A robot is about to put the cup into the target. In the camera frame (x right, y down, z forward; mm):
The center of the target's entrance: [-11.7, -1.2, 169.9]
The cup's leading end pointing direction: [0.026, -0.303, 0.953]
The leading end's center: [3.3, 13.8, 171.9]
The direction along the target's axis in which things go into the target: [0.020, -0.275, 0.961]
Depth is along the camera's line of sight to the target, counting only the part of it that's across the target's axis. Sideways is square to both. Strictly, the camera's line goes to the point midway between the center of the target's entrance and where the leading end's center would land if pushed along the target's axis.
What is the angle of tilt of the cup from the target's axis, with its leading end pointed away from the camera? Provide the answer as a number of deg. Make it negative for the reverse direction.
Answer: -2
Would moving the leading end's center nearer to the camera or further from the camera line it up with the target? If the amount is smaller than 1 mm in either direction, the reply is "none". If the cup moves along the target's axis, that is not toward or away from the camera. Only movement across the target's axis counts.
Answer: nearer
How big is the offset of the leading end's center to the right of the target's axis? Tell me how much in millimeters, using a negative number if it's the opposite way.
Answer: +17.0
